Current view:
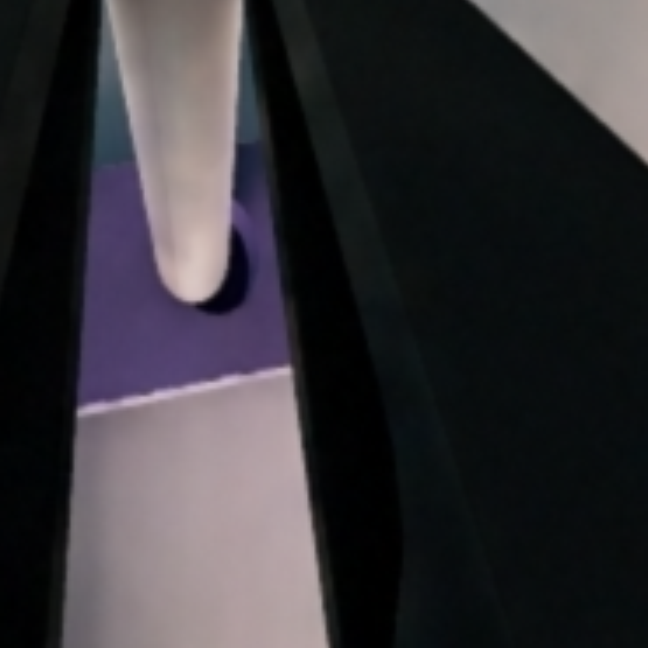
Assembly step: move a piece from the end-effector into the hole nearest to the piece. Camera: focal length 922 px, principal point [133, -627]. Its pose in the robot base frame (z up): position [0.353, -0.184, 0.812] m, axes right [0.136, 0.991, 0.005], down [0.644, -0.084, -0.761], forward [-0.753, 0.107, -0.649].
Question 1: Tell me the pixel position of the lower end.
[191, 251]

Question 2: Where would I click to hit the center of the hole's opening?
[214, 250]

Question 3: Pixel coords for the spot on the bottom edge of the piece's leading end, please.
[193, 302]

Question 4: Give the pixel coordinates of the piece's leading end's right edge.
[227, 251]

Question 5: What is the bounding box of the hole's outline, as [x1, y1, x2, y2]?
[169, 191, 258, 314]

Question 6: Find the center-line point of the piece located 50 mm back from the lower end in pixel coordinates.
[188, 197]

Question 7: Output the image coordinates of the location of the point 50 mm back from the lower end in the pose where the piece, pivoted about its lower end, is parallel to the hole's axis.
[204, 213]

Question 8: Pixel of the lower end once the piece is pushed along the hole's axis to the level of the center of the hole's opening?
[190, 255]

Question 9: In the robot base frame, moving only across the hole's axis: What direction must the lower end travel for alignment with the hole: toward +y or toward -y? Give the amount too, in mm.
+y, 5.3 mm

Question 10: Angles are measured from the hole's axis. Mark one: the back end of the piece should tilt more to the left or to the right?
right

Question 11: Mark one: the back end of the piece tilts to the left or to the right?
left

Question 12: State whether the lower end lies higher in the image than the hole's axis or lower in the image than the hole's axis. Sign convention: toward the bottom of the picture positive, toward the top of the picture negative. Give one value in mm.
0.7

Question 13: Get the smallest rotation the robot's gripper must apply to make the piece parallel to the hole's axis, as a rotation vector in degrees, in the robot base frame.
[-3, 3, 0]

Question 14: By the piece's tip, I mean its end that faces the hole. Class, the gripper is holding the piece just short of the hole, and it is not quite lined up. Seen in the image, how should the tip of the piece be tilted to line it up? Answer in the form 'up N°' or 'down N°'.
up 3°

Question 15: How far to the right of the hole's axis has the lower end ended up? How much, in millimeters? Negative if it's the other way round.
-5.3

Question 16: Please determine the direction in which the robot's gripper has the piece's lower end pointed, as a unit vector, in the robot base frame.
[0.05, 0.05, -1.00]
